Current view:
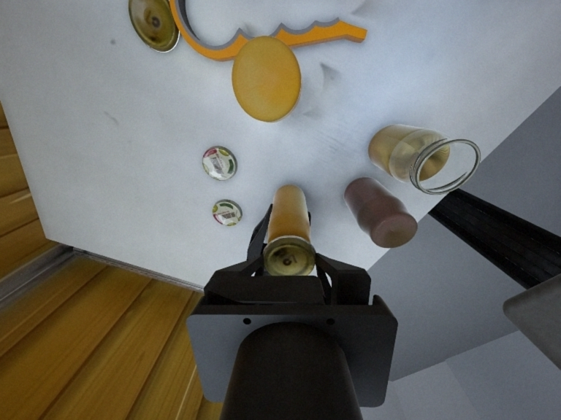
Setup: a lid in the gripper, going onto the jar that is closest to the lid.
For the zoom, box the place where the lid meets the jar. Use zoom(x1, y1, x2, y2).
zoom(220, 200, 320, 300)
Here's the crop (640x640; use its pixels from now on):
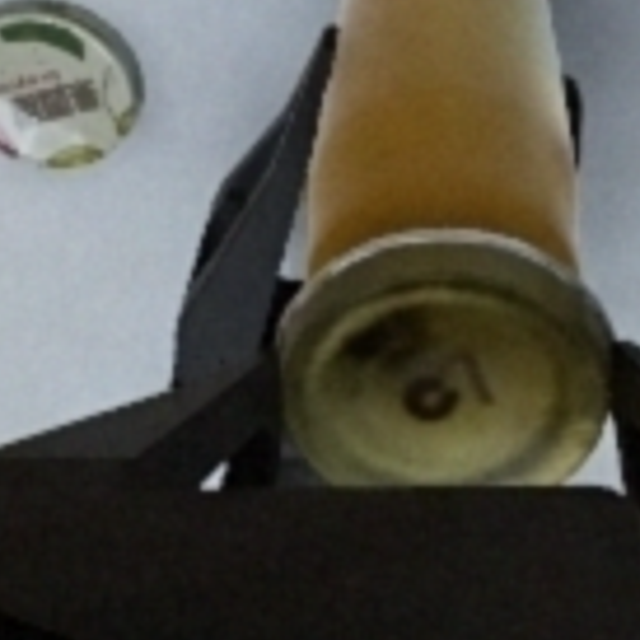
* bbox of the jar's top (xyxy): [313, 211, 573, 406]

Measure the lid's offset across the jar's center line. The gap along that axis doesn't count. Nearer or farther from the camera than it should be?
nearer

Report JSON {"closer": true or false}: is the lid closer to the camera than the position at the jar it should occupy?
{"closer": true}
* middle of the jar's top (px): (442, 314)
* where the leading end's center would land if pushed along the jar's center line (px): (445, 304)
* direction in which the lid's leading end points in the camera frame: [0.03, -0.44, 0.90]
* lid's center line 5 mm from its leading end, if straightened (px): (445, 387)
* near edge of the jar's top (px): (442, 209)
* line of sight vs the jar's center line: 43°
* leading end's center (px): (445, 365)

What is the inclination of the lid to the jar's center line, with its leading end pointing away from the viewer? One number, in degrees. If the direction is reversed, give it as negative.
+4
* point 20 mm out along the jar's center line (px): (441, 396)
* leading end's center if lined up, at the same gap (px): (441, 375)
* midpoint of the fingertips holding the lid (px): (445, 378)
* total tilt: 5°
